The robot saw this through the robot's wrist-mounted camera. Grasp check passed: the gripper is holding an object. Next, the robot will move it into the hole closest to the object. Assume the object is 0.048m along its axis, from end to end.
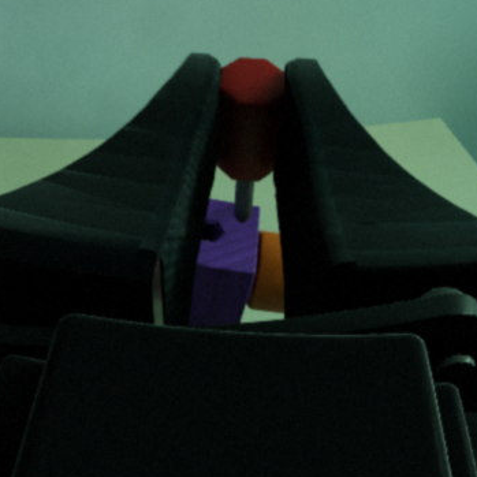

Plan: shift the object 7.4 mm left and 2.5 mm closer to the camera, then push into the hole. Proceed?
Not yet. Swing the object's upper end 6 deg right and 10 deg farther from the camera, pivoting on its leading end. Then make that move, and push it straight in.
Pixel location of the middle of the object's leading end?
(242, 220)
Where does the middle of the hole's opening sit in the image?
(207, 230)
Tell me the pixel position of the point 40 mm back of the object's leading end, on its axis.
(250, 107)
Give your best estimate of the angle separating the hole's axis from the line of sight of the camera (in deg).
41 deg
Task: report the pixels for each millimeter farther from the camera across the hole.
3.1
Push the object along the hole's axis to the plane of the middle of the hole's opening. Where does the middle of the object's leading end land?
(239, 229)
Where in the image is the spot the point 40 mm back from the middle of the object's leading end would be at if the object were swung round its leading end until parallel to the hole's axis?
(275, 87)
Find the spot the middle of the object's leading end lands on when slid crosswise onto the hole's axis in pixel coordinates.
(209, 220)
